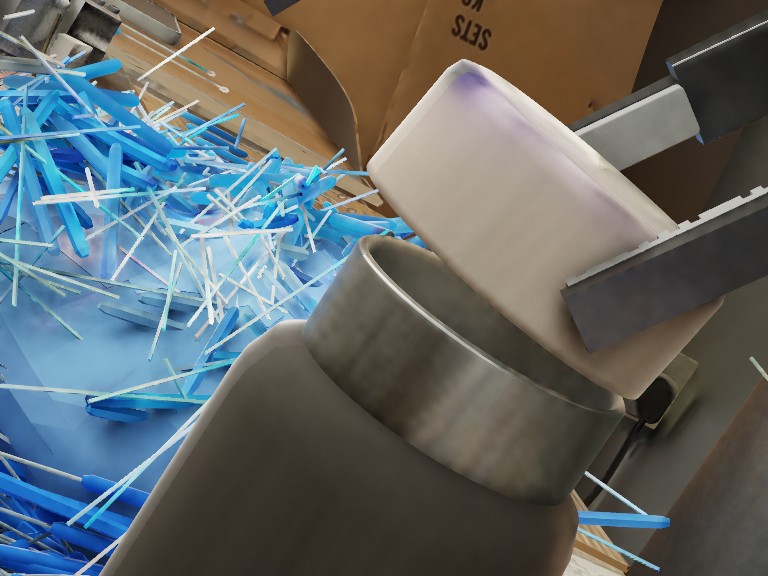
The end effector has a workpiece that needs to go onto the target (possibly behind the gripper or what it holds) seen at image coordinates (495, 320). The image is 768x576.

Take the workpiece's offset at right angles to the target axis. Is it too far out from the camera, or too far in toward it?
Too far out from the camera, 10.7 mm.
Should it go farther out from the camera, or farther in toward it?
Farther in toward the camera, 10.7 mm.
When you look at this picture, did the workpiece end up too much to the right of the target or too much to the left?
left
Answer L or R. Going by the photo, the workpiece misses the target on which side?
L
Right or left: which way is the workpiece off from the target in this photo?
It's off to the left.
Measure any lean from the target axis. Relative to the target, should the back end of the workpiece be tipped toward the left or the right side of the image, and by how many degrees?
Toward the left side, 8 degrees
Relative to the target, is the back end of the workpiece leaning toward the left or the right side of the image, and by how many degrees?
Toward the right side, 8 degrees
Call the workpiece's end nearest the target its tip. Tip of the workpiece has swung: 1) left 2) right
1
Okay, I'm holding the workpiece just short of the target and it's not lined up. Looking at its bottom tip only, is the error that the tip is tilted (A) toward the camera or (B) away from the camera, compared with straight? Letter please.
A
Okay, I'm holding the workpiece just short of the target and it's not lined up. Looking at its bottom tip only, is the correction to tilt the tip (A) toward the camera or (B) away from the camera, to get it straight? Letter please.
B
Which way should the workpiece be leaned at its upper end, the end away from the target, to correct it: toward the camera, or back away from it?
Toward the camera
